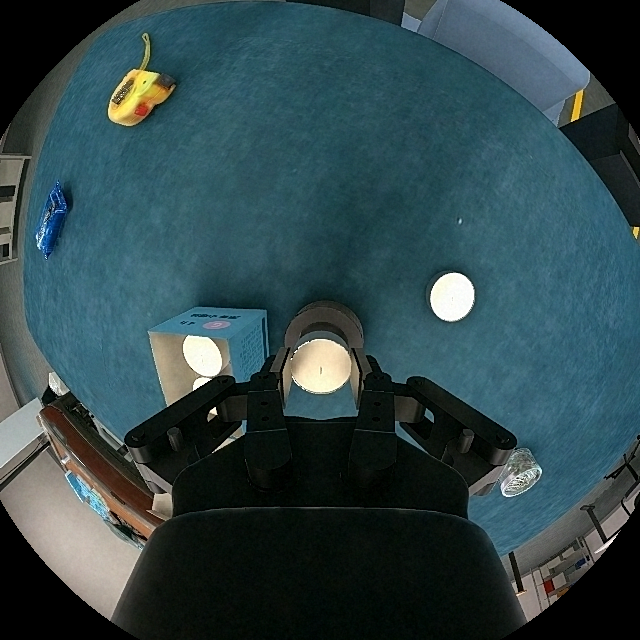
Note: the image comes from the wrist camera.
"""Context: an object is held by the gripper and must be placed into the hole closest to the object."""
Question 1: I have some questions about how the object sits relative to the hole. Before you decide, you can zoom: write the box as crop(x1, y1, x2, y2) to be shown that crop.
crop(270, 260, 390, 380)
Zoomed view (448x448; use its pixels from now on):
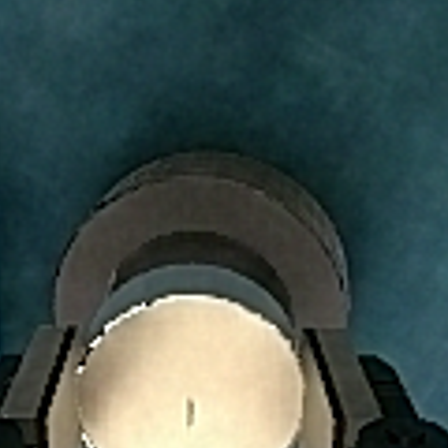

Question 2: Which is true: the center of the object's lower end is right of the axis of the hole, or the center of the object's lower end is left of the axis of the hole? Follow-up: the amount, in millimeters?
Right, 1.3 mm

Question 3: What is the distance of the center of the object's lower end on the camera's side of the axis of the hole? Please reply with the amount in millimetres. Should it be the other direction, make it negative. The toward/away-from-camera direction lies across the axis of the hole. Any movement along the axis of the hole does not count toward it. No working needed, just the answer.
4.8

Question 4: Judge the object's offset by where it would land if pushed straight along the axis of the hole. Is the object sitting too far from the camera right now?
No

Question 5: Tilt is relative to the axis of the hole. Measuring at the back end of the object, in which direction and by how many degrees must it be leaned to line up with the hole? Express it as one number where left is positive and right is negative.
+8°

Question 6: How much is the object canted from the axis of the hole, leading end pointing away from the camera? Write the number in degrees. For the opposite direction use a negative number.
3
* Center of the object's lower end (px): [190, 363]
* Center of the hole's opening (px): [197, 322]
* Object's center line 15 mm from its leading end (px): [190, 403]
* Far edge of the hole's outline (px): [170, 402]
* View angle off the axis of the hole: 25°
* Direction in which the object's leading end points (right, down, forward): [0.00, -0.30, 0.95]
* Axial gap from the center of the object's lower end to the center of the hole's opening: 27.7 mm
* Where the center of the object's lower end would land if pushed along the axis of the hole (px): [210, 304]
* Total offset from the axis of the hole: 5.0 mm
